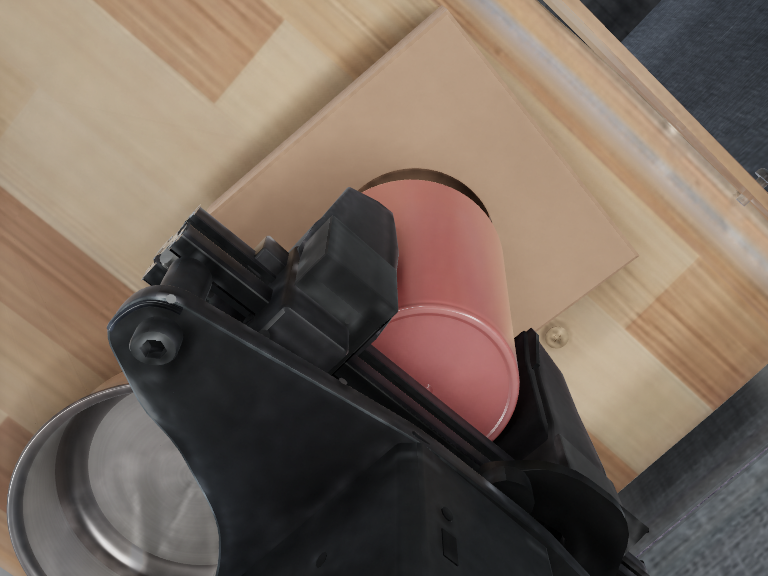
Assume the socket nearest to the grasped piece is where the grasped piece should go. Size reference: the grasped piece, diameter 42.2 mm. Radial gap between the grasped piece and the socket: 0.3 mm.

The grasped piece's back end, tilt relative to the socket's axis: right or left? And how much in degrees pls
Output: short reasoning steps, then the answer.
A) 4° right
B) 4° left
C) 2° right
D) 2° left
Leading end at (409, 269)
50 mm back along its center line: (424, 382)
If it were straight, that would be at (414, 362)
The difference has a component of 8.4 px right
At about 5.8 px/mm, that's 8.4 / 5.8 = 1.4 mm
Its back end leans asin(1.4 / 50) = 2° that way, so its leading end points left
So: C

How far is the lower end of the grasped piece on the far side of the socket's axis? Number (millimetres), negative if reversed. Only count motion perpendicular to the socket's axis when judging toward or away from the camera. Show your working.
Leading end at (409, 269), socket at (414, 248)
Gap along the axis ≈ 35.0 mm
Pushed straight in, it lands at (407, 226)
Its miss has a component of 22.4 px to the near side
Scale that way ≈ 3.66 px/mm
Offset = 22.4 / 3.66 = 6.1 mm
So: -6.1

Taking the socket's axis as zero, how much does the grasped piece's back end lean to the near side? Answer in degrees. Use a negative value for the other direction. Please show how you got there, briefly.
If it were straight, the grasped piece would be seen about 19° from end-on
It's seen about 23° from end-on
Its back end leans 23 - 19 = 4° to the far side, so its leading end points to the near side
So: -4

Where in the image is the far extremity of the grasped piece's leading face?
(414, 352)

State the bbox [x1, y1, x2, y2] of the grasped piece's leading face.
[315, 179, 502, 352]

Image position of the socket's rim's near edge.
(409, 168)

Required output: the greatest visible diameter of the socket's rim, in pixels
163 px

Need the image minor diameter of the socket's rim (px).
155 px

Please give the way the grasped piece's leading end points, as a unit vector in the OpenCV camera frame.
[-0.03, -0.41, 0.91]

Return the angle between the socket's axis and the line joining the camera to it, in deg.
17°
